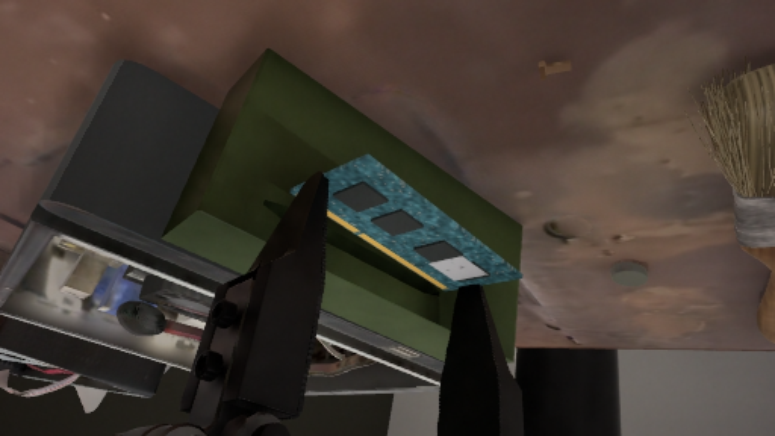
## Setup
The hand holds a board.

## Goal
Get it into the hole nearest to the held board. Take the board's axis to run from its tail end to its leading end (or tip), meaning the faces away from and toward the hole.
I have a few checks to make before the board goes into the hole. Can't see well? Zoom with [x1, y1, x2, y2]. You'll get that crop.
[160, 86, 510, 436]
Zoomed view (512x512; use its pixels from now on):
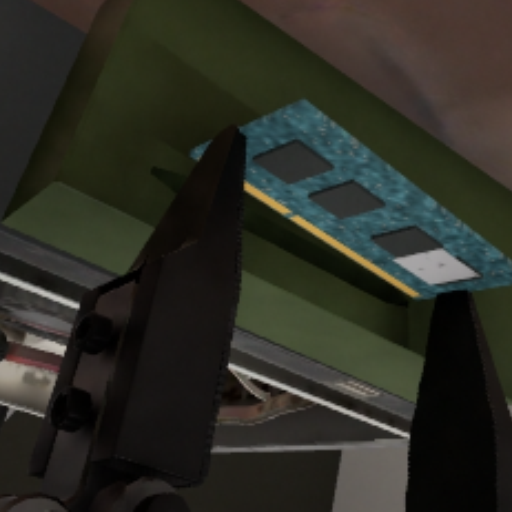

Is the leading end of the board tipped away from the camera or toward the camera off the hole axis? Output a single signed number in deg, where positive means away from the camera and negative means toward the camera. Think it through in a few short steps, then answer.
If it were straight, the board would be seen about 41° from end-on
It's seen about 47° from end-on
Its tail end leans 47 - 41 = 6° away from the camera, so its leading end points toward the camera
Answer: -6

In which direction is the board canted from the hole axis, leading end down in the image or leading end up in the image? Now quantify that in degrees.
up, 4°

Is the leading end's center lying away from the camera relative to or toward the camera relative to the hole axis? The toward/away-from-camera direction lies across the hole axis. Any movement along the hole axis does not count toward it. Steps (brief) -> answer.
Leading end at [317, 234], hole at [294, 244]
Gap along the axis ≈ 5.7 mm
Pushed straight in, it lands at [300, 240]
Its miss has a component of 7.1 px away from the camera
Scale that way ≈ 3.64 px/mm
Offset = 7.1 / 3.64 = 2.0 mm
Answer: away

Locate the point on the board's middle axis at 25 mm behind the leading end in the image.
[412, 208]

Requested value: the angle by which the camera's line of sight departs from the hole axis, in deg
39°

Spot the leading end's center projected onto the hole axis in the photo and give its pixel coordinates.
[310, 238]
